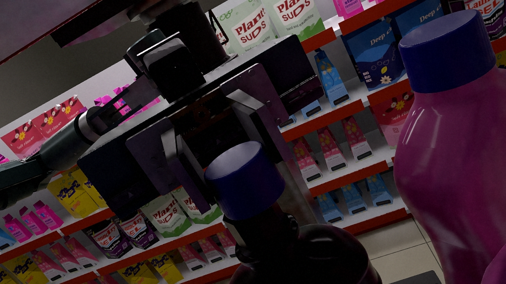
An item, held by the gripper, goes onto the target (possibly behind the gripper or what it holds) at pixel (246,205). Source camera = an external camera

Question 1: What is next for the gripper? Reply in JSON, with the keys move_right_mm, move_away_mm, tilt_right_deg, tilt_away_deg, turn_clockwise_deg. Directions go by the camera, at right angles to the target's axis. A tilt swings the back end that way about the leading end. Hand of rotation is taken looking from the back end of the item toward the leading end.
{"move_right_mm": -4.8, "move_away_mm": 0.2, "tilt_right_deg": 0, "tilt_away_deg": -1, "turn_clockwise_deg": 0}
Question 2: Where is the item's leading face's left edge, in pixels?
[224, 214]
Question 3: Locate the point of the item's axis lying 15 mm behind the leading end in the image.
[237, 167]
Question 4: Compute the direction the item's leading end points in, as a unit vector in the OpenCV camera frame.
[0.46, 0.82, 0.34]
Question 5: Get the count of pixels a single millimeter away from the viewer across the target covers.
1.2
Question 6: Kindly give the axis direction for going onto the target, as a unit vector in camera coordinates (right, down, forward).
[0.46, 0.82, 0.35]
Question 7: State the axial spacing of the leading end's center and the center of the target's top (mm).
2 mm
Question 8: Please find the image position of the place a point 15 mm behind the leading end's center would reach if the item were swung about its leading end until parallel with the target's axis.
[237, 167]
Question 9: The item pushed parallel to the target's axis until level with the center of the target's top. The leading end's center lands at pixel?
[256, 199]
